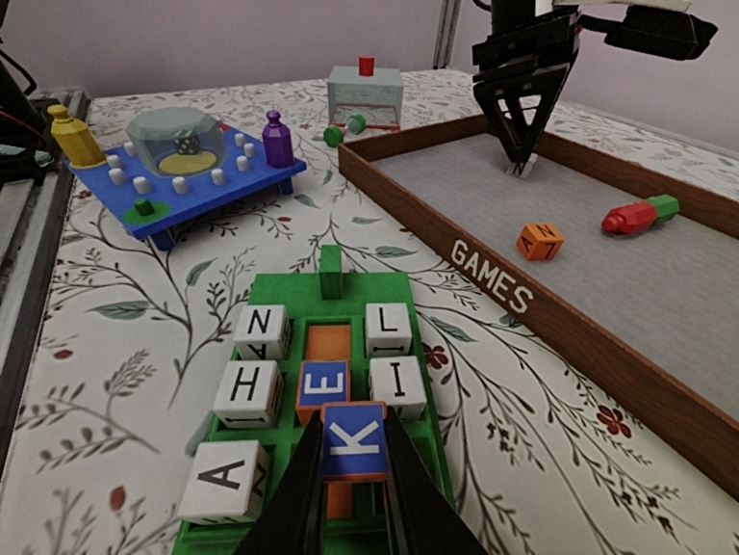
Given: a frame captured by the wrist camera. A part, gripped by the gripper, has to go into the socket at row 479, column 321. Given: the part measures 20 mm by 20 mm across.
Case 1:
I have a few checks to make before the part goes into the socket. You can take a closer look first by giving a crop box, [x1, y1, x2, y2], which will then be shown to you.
[210, 305, 460, 555]
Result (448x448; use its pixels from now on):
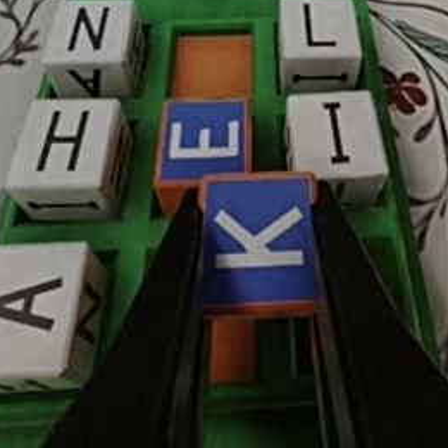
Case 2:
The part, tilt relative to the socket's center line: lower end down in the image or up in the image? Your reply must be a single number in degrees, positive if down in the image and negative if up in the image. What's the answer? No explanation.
-7.4
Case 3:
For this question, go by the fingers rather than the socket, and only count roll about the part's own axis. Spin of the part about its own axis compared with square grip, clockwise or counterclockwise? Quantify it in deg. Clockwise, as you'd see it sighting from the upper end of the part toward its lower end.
0.4° clockwise
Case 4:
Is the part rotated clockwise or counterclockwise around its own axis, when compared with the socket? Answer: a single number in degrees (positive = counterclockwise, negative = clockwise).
-0.3
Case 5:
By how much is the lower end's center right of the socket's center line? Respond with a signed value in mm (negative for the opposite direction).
11.6
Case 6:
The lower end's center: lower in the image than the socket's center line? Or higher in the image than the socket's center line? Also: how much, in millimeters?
6.7 mm higher
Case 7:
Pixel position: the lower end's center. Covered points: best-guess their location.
[258, 254]
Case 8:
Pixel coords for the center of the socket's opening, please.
[199, 311]
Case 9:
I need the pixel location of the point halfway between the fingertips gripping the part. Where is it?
[258, 211]
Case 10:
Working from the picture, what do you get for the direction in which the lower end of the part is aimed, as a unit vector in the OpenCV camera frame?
[-0.04, 0.60, 0.80]
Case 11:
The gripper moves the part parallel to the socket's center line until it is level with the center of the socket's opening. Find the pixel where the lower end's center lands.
[258, 273]
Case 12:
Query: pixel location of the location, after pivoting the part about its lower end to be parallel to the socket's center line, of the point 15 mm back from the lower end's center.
[259, 229]
